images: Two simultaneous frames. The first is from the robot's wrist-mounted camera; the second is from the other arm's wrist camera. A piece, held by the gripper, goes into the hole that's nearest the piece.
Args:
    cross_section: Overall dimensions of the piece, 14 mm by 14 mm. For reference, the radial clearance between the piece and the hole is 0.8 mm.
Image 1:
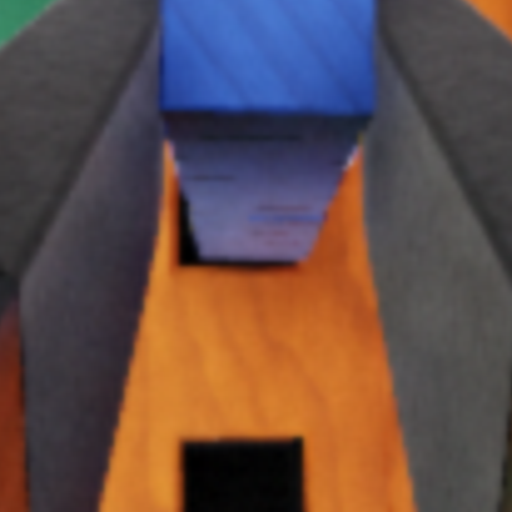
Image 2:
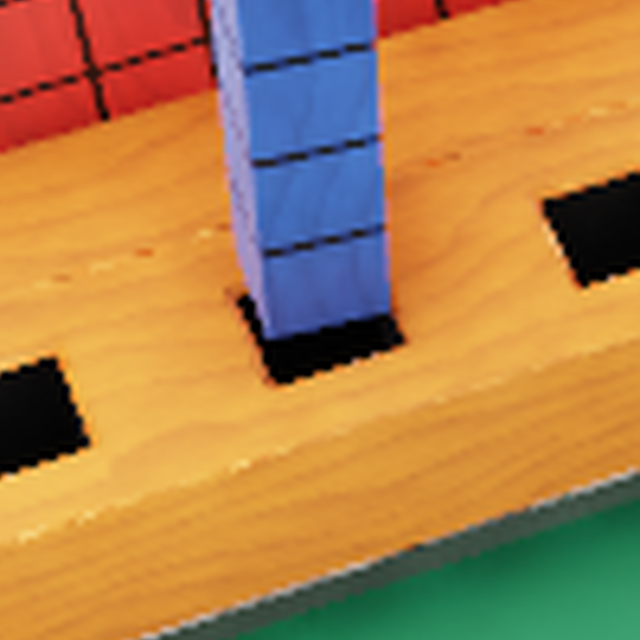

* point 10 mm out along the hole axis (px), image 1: (242, 190)
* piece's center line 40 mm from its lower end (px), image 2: (293, 25)
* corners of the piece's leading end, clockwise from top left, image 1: (201, 145), (308, 147), (308, 260), (199, 257)
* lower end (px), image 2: (313, 281)
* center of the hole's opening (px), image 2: (320, 315)
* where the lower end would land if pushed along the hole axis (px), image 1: (252, 206)
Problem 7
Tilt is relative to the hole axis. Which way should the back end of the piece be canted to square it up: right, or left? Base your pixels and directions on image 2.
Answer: It should be canted left.
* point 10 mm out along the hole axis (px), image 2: (306, 252)
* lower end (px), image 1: (254, 202)
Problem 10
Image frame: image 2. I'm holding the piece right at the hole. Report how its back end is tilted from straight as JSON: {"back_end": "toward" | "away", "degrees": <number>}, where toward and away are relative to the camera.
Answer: {"back_end": "toward", "degrees": 4}
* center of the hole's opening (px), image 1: (236, 203)
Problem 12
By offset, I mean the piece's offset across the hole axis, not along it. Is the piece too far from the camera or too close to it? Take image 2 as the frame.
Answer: Too far from the camera, by 2.1 mm.
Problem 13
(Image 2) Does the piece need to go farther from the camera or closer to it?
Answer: Closer to the camera, by 2.1 mm.
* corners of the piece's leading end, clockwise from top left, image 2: (235, 251), (357, 224), (392, 312), (268, 341)
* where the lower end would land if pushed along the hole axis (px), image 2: (317, 302)
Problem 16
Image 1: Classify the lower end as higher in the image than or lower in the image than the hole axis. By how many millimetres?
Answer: lower, 0.3 mm
